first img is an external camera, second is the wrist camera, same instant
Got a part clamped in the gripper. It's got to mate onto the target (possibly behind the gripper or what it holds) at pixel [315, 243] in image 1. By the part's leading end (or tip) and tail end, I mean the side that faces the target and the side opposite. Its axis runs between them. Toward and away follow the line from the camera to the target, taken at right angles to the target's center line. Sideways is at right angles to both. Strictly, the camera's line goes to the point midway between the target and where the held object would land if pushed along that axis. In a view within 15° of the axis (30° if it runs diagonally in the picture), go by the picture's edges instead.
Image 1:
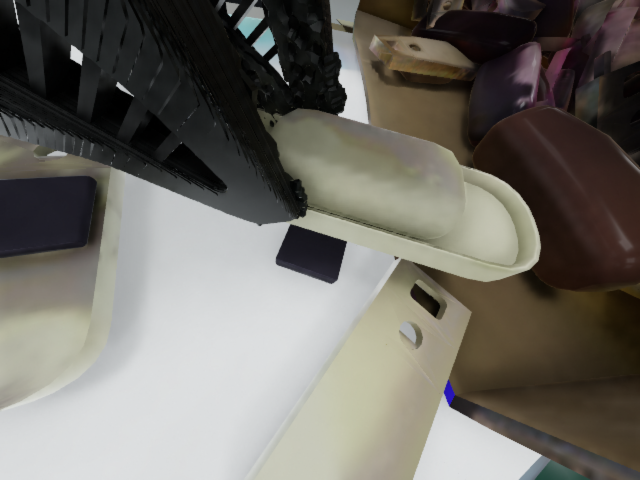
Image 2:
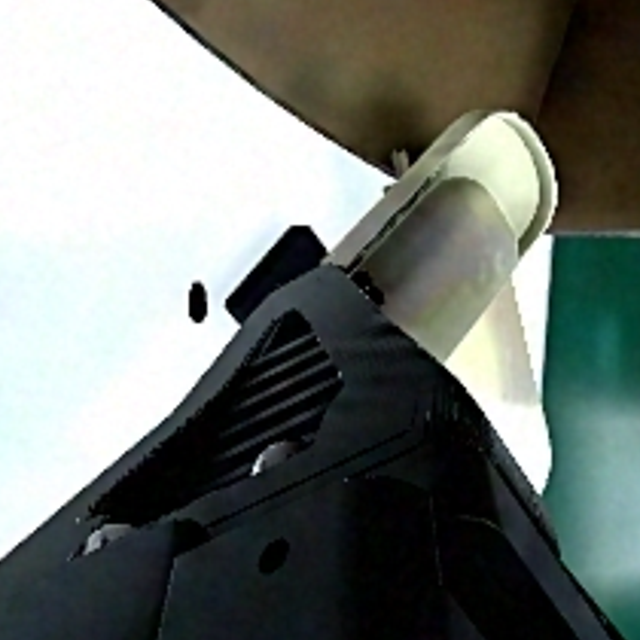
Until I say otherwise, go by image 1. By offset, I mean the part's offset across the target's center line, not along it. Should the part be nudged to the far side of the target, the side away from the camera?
No
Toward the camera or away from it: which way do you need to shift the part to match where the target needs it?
Toward
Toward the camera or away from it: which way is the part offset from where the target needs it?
Away
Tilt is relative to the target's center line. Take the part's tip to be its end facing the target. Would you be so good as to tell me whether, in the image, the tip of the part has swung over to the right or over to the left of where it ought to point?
It has swung 7° over to the right.
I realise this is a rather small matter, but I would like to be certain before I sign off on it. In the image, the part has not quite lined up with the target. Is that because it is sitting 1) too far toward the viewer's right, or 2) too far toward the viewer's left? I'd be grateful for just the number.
2
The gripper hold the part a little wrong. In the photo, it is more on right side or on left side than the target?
Left side
